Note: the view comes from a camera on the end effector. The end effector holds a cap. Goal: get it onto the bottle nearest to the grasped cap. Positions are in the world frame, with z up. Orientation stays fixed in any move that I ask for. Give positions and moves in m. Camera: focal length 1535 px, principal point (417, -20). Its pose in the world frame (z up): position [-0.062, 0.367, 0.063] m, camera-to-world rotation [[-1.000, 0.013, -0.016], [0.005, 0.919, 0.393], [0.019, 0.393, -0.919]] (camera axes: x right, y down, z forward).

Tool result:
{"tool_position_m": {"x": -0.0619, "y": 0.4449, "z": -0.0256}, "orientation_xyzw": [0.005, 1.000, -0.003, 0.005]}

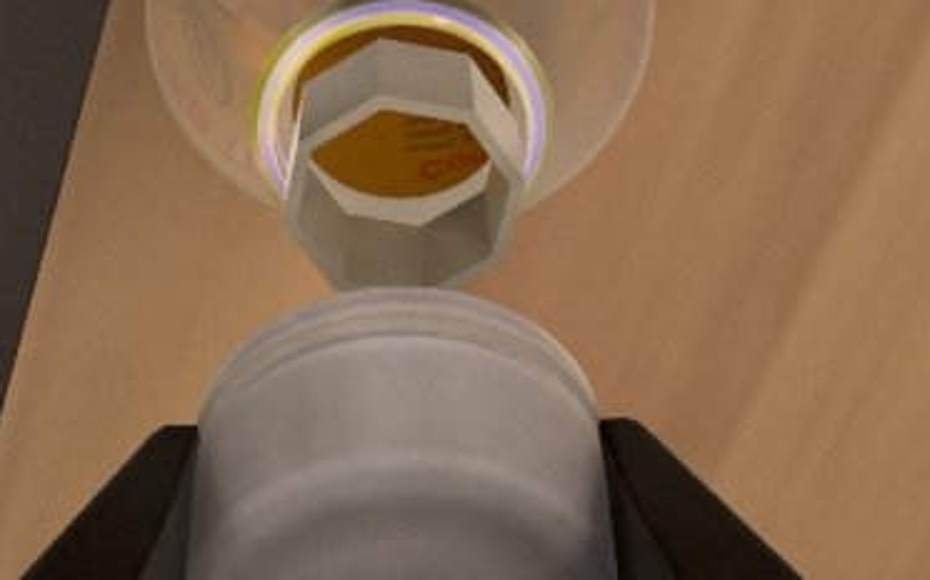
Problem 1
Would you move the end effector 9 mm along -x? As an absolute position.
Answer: {"x": -0.0709, "y": 0.4449, "z": -0.0256}
